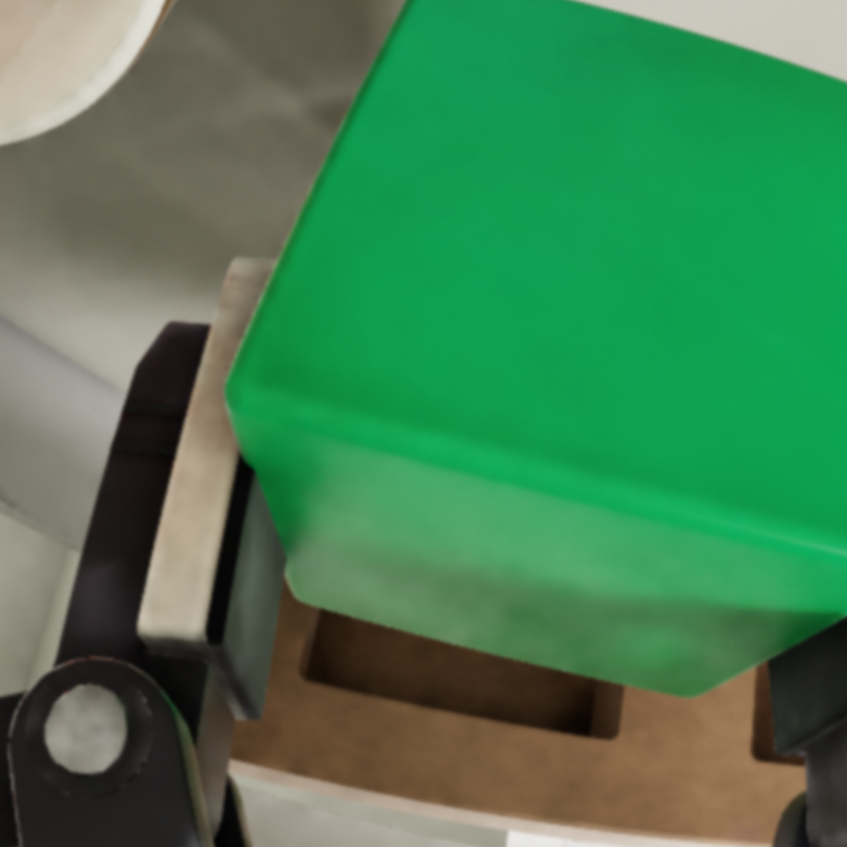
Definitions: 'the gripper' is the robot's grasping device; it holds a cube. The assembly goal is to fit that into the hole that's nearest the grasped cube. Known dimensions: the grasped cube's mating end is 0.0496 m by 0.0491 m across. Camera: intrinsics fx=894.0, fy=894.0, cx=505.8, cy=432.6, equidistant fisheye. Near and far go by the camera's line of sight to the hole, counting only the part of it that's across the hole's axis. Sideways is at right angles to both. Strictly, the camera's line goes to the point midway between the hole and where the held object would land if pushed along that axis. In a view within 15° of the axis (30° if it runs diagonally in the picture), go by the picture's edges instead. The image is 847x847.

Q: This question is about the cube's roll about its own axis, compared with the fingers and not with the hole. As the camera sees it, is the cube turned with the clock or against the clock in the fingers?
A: with

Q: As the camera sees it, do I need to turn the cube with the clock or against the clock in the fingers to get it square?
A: against

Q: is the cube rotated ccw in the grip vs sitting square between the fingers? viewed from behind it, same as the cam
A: no

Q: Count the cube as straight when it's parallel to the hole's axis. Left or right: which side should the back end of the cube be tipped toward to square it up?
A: Right

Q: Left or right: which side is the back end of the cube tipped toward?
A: Left

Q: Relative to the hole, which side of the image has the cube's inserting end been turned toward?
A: Right

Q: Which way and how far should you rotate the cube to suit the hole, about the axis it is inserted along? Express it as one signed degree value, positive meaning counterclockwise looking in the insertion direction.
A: +3°

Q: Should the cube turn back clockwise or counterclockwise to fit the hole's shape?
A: counterclockwise

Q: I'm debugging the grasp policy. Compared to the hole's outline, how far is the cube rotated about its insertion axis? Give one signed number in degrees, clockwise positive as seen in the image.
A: 3°

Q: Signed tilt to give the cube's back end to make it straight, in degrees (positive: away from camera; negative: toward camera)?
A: +3°

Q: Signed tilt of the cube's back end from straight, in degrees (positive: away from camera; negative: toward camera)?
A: -3°
